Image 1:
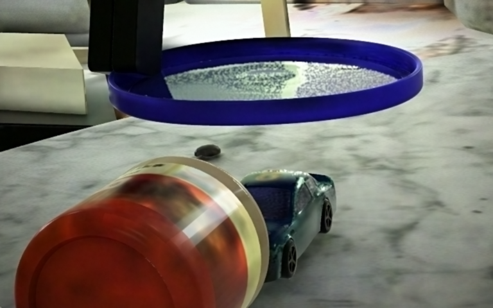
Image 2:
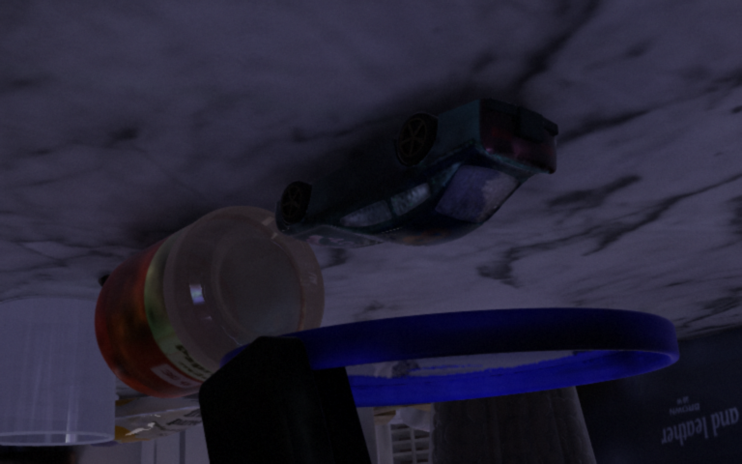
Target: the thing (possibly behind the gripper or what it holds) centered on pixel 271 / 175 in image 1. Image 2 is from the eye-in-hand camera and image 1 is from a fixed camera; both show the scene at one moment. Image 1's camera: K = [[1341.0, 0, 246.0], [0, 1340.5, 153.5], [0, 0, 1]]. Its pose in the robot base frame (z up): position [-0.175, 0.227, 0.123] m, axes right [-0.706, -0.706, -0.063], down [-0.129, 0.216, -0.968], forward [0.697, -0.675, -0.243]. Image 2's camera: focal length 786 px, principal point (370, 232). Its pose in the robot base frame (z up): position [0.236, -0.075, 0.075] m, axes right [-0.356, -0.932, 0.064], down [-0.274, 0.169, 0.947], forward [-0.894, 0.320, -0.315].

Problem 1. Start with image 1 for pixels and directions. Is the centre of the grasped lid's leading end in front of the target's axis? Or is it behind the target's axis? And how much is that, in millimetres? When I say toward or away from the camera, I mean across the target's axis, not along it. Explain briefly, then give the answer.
Image 1: leading end at (265, 91), target at (271, 175)
Image 2: leading end at (442, 348), target at (428, 237)
Let g be the gap along the axis, d the offset away from image 1's camera, and s the offset to the right in image 1
s ≈ -0.1 mm
In image 1 it looks 23.5 mm out along the axis: 0.97 g + 0.26 d = 23.5
In image 2 it looks 22.3 mm out along the axis: 0.95 g - 0.26 d + 0.15 s = 22.3
Solving: g = 23.9 mm, d = 1.4 mm
=> 1.4 mm behind
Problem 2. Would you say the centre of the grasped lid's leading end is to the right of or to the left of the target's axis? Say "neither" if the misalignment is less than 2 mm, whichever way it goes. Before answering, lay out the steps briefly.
Leading end at (265, 91), target at (271, 175)
Gap along the axis ≈ 23.9 mm
Pushed straight on, it lands at (270, 173)
Its miss has a component of 0.4 px to the left
Scale that way ≈ 3.53 px/mm
Offset = 0.4 / 3.53 = 0.1 mm
=> neither
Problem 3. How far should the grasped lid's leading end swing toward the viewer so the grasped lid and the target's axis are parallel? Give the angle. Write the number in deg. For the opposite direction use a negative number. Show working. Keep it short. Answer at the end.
Leading end at (265, 91)
10 mm back along its center line: (264, 56)
If it were straight, that would be at (263, 56)
The difference has a component of 0.1 px toward the viewer
At about 0.62 px/mm, that's 0.1 / 0.62 = 0.2 mm
Its back end leans asin(0.2 / 10) = 1° that way, so its leading end points away from the viewer
=> 1
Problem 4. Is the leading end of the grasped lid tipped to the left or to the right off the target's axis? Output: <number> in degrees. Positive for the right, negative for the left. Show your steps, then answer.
Leading end at (265, 91)
10 mm back along its center line: (264, 56)
If it were straight, that would be at (263, 56)
The difference has a component of 0.6 px to the right
At about 3.6 px/mm, that's 0.6 / 3.6 = 0.2 mm
Its back end leans asin(0.2 / 10) = 1° that way, so its leading end points to the left
=> -1
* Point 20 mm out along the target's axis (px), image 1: (267, 106)
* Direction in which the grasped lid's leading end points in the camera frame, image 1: [0.05, 0.96, 0.27]
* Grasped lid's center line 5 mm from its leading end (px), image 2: (444, 373)
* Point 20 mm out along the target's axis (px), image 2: (436, 330)
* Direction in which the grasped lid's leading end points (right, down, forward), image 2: [-0.07, -0.96, 0.29]
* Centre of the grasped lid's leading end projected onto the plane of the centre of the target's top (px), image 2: (431, 234)
